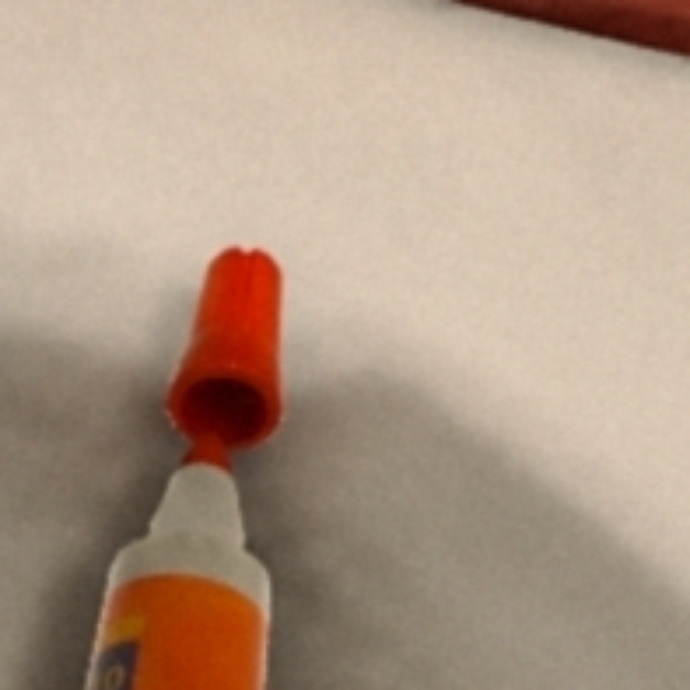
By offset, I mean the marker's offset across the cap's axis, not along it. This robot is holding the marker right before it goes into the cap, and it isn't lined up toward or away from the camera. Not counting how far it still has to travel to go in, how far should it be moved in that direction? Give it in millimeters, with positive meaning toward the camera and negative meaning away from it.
-1.5 mm

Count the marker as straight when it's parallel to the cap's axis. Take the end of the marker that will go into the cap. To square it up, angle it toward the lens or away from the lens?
Toward the lens

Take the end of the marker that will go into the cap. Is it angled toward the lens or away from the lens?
Away from the lens

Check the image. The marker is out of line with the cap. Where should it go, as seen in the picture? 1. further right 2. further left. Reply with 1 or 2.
1

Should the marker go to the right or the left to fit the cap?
It should go to the right.

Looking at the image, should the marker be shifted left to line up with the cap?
No
